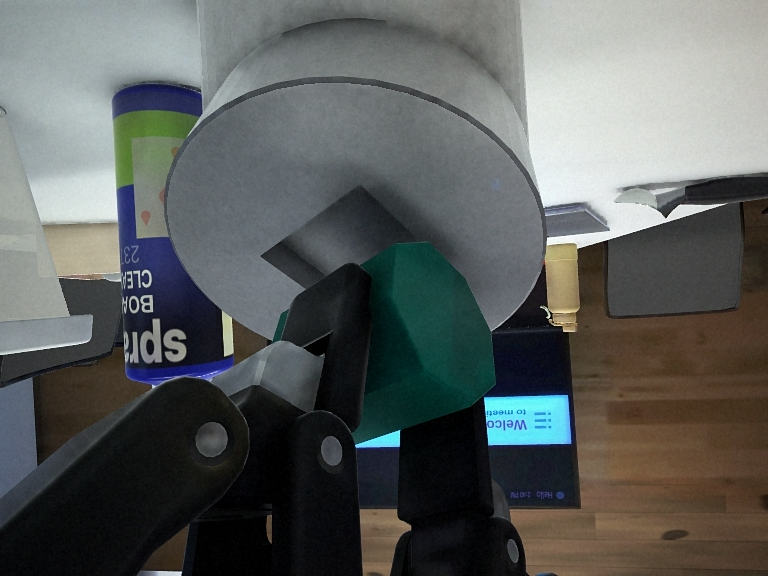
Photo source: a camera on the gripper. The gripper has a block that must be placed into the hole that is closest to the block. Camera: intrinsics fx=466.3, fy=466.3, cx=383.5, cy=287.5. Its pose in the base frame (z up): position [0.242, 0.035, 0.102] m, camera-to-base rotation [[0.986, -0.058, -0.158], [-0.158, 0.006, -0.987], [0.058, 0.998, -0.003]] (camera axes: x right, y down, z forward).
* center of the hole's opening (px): (354,262)
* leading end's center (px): (388,292)
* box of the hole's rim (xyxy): [259, 184, 449, 320]
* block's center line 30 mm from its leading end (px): (377,385)
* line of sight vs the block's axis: 47°
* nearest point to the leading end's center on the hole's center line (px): (349,293)
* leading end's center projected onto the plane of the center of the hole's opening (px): (391,261)
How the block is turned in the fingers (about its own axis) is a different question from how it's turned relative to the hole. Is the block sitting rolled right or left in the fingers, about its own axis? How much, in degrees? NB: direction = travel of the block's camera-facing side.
left, 1°
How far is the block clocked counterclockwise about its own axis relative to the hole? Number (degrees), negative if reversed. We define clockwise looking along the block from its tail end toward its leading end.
1
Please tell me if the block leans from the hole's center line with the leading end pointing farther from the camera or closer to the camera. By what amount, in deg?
farther, 2°
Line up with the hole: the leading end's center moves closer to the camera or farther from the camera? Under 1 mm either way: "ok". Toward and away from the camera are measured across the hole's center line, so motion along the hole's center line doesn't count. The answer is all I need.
farther
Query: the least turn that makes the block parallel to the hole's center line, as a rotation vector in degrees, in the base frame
[2, 0, 0]
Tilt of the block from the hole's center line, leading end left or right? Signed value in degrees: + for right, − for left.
1
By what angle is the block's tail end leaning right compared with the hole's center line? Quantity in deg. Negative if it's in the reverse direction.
-1
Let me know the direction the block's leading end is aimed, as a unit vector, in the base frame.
[0.02, -0.70, -0.72]
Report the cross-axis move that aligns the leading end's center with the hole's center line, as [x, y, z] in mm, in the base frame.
[-11.1, 0.1, -0.2]
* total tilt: 2°
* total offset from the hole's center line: 11 mm
